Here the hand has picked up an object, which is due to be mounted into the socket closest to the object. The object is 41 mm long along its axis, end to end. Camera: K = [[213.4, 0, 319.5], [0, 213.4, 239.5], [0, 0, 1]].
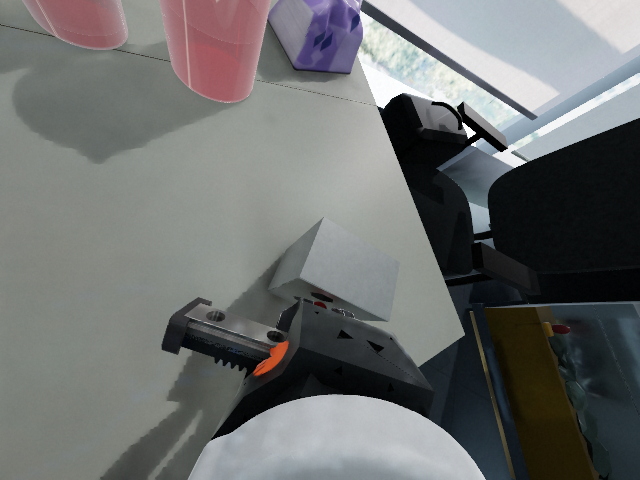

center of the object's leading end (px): (320, 302)
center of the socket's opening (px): (321, 297)
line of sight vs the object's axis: 74°
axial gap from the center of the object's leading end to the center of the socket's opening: 2.7 mm
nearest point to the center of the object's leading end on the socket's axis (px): (320, 301)
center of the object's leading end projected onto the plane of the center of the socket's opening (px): (321, 298)
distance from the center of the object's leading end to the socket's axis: 3.1 mm
